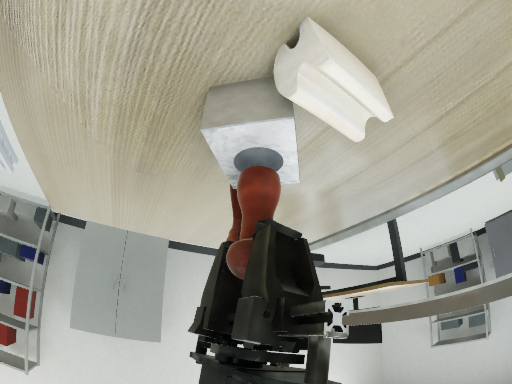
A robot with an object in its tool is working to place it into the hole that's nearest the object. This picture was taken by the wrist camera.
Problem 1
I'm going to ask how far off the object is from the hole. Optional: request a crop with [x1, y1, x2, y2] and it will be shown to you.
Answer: [180, 140, 290, 250]
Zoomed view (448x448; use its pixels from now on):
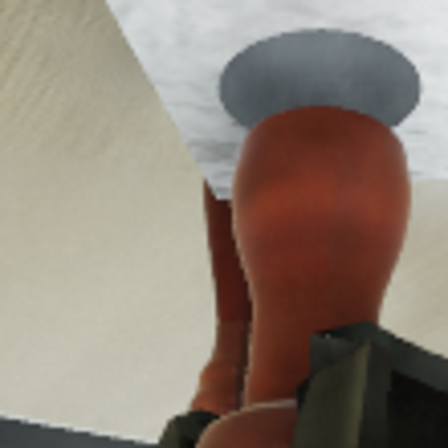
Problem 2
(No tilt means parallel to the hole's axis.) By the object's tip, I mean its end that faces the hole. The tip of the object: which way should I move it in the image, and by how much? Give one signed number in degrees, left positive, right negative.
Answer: 2.2°
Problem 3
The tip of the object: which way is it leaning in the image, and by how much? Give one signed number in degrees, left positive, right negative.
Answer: -2.2°
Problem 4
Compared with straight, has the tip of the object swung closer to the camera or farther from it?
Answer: farther
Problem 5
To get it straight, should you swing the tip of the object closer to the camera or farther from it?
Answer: closer
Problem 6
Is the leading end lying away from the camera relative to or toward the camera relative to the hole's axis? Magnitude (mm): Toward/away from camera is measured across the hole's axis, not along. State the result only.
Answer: away, 9.2 mm
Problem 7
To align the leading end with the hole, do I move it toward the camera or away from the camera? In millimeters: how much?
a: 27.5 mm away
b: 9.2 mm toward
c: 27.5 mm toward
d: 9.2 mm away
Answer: b
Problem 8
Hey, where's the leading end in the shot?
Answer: (323, 155)
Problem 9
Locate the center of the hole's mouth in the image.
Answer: (319, 92)
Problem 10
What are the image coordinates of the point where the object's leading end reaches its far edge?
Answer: (323, 201)
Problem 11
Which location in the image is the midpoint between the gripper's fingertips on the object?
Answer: (317, 395)
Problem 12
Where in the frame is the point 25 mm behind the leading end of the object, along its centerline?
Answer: (316, 316)
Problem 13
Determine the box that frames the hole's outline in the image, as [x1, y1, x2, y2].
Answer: [217, 28, 420, 146]
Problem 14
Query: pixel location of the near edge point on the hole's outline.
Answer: (319, 28)
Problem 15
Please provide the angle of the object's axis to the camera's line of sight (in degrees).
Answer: 53.9 degrees
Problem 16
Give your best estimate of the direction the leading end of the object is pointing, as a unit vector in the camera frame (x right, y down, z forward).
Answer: [0.04, -0.84, 0.54]
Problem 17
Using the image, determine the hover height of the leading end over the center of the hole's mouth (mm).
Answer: 4.2 mm
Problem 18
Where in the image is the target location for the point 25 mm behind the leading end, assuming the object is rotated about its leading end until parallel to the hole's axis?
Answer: (324, 323)
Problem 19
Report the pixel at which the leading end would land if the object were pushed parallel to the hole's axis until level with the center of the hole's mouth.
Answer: (323, 129)
